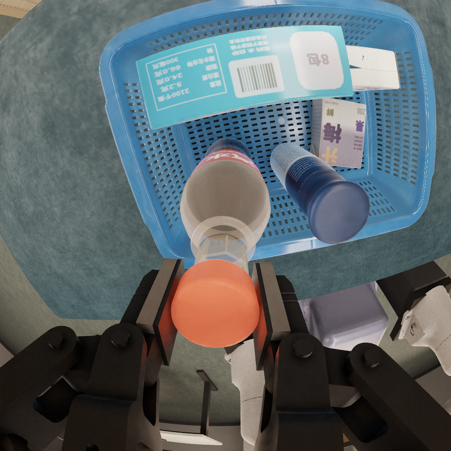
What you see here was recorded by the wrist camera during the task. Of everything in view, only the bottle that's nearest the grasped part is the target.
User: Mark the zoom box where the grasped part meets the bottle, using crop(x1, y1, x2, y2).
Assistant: crop(150, 210, 270, 330)
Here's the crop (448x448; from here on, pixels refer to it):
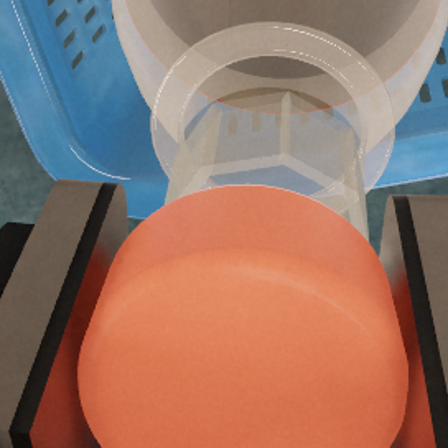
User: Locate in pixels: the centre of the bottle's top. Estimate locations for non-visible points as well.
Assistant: x=266, y=238
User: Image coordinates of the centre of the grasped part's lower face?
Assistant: x=247, y=308
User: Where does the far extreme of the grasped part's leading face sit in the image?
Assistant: x=241, y=417
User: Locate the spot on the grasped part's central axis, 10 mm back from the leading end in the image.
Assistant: x=244, y=363
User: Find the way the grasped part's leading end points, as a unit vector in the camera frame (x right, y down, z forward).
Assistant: [-0.01, -0.25, 0.97]
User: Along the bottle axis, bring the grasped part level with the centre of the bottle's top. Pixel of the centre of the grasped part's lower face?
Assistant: x=253, y=237
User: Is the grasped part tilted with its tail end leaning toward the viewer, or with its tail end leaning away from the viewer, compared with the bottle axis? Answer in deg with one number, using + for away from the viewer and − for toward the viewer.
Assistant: -14
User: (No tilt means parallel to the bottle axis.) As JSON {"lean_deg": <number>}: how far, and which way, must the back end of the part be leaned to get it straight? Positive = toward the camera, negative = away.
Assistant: {"lean_deg": -14}
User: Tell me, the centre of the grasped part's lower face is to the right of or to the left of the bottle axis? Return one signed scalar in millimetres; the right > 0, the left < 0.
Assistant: -1.5
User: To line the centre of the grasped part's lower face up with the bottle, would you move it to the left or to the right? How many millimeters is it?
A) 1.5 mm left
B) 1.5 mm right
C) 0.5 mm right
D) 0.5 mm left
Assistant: B
